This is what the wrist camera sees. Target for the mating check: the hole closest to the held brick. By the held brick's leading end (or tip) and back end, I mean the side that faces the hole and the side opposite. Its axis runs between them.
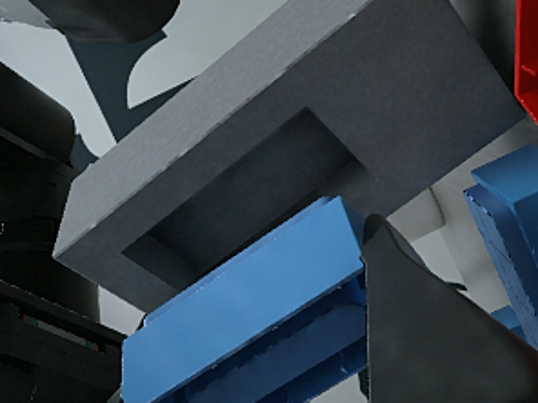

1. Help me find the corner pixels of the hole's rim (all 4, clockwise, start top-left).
[119, 252], [306, 105], [378, 180], [205, 308]
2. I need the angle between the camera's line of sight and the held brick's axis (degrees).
52.9
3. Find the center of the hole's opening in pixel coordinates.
[251, 216]
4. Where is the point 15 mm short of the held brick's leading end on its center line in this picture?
[274, 333]
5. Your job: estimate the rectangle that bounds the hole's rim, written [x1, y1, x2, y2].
[119, 105, 378, 308]
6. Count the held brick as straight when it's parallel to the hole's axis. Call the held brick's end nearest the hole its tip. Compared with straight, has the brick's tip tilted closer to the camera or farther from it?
Closer to the camera.
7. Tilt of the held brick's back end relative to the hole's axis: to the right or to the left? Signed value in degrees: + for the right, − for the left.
1.3
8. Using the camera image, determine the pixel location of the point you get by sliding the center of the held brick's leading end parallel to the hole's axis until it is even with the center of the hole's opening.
[254, 226]
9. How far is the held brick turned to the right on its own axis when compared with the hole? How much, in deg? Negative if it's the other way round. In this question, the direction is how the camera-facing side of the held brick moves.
1.5
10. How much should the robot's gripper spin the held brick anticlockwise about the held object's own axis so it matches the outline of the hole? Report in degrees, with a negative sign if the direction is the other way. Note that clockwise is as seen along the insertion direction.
1.5
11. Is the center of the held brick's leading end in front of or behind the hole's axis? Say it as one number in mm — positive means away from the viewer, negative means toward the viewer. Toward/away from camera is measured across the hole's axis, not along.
4.0
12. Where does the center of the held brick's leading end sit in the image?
[264, 280]
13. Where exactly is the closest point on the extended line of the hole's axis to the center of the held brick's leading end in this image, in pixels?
[260, 269]
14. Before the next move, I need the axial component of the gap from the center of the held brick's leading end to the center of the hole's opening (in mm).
20.3
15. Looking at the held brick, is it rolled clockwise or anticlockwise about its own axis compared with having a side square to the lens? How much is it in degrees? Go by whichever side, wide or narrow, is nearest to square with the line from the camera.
30.6 deg anticlockwise
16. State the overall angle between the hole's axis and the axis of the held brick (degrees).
6.3
